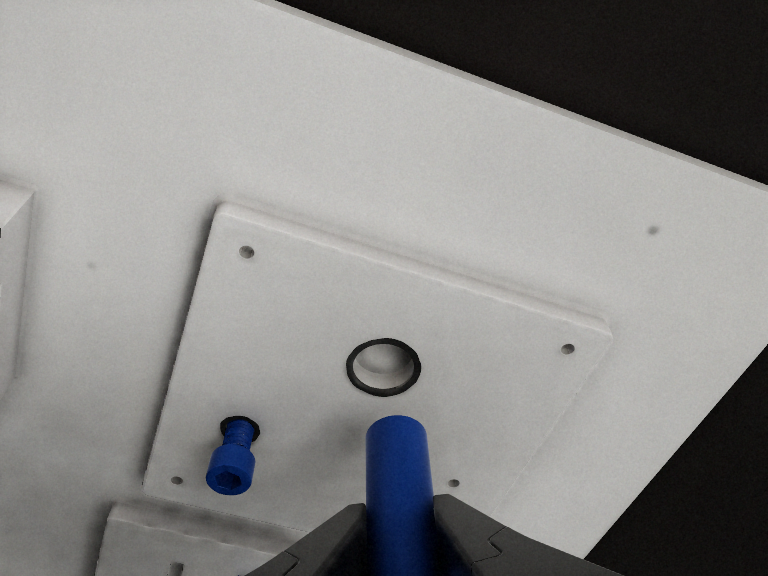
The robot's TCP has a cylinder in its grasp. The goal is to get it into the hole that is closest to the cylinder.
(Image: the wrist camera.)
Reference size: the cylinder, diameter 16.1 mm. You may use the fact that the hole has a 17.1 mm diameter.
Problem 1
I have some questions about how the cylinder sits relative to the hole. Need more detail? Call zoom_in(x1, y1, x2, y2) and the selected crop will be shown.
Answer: zoom_in(210, 216, 570, 576)
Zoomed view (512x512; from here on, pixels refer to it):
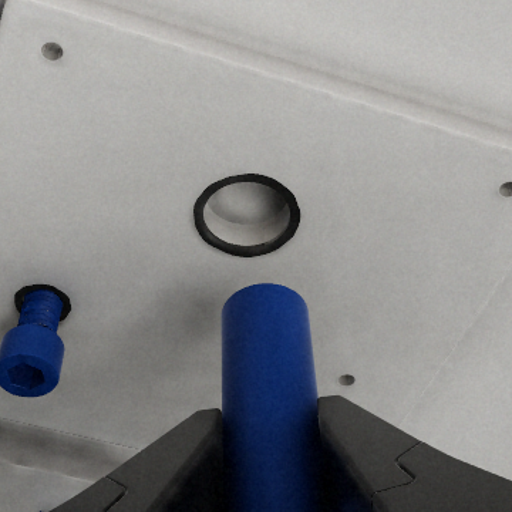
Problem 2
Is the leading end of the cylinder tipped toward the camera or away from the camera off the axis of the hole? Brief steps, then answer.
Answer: If it were straight, the cylinder would be seen about 46° from end-on
It's seen about 44° from end-on
Its rear end leans 46 - 44 = 2° toward the camera, so its leading end points away from the camera
So: away
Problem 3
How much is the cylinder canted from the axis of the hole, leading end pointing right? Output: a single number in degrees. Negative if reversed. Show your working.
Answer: Leading end at (264, 314)
30 mm back along its center line: (272, 447)
If it were straight, that would be at (267, 452)
The difference has a component of 5.4 px right
At about 6.27 px/mm, that's 5.4 / 6.27 = 0.9 mm
Its rear end leans asin(0.9 / 30) = 2° that way, so its leading end points left
So: -2
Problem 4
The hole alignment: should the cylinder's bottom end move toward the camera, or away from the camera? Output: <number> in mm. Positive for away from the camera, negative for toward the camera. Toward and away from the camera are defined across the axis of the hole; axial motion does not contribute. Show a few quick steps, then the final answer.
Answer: Leading end at (264, 314), hole at (246, 216)
Gap along the axis ≈ 19.9 mm
Pushed straight in, it lands at (263, 241)
Its miss has a component of 25.6 px away from the camera
Scale that way ≈ 3.81 px/mm
Offset = 25.6 / 3.81 = 6.7 mm
So: -6.7
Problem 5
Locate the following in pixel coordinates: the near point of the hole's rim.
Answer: (246, 181)
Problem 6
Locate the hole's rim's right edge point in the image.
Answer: (290, 215)
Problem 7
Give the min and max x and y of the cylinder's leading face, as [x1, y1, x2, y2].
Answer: [221, 281, 308, 346]
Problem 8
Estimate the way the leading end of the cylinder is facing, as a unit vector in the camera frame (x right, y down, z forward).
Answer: [-0.03, -0.53, 0.85]
